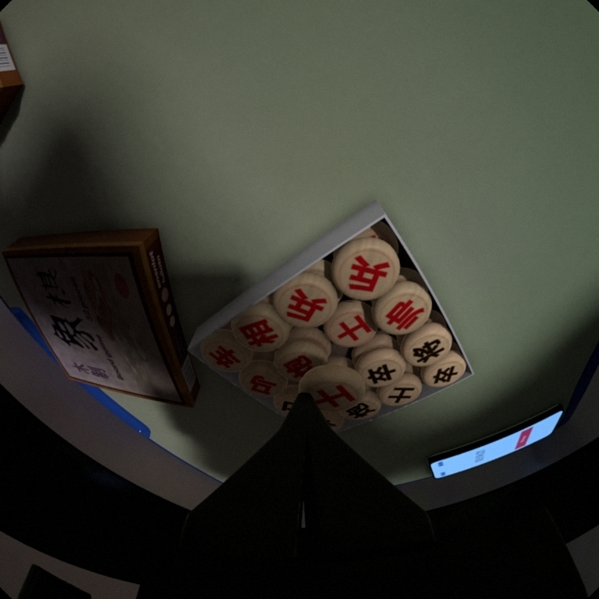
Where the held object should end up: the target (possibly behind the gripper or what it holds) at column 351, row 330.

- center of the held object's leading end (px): (332, 381)
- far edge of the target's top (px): (352, 348)
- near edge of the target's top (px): (350, 309)
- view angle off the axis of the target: 43 deg
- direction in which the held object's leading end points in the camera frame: [0.09, -0.61, 0.79]
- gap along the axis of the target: 26.4 mm

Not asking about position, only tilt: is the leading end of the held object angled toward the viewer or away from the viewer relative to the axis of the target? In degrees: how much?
toward, 1 deg

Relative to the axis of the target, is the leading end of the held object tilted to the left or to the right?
right

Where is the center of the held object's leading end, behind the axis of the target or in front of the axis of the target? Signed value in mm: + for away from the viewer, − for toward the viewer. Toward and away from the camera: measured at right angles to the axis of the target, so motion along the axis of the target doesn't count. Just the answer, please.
3.5

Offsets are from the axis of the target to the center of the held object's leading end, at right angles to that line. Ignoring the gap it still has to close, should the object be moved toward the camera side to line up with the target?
Yes

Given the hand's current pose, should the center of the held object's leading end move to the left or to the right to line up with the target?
right

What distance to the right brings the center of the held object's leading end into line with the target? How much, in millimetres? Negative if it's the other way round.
10.4
